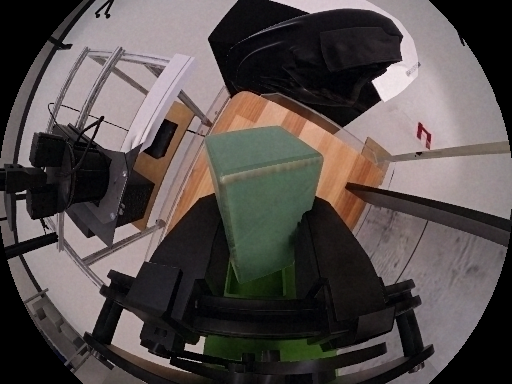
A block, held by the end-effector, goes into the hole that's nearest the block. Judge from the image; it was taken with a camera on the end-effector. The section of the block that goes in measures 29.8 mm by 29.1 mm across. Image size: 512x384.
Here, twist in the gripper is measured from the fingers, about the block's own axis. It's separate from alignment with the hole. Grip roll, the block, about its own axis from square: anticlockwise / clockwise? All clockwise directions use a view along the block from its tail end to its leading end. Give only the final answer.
anticlockwise
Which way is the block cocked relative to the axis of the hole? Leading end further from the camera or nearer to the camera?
further
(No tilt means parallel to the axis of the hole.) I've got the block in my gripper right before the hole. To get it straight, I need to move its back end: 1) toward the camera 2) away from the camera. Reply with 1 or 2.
2
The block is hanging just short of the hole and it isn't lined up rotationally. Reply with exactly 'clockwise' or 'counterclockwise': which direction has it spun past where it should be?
counterclockwise
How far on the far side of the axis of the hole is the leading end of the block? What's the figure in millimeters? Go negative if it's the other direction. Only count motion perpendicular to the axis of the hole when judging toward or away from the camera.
0.2
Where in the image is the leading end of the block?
[257, 253]
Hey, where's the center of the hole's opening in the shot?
[257, 270]
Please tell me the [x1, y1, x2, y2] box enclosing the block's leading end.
[223, 226, 294, 285]
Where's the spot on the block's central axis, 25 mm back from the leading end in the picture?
[257, 222]
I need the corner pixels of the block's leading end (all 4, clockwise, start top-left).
[223, 240], [271, 226], [294, 265], [239, 285]
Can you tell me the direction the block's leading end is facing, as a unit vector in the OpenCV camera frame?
[0.01, 0.78, 0.63]
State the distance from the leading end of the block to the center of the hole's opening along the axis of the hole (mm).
19.4 mm
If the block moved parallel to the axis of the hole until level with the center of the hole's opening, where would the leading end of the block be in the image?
[256, 270]
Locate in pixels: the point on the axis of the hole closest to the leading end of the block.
[257, 253]
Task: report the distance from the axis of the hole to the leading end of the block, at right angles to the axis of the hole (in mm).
0.3 mm
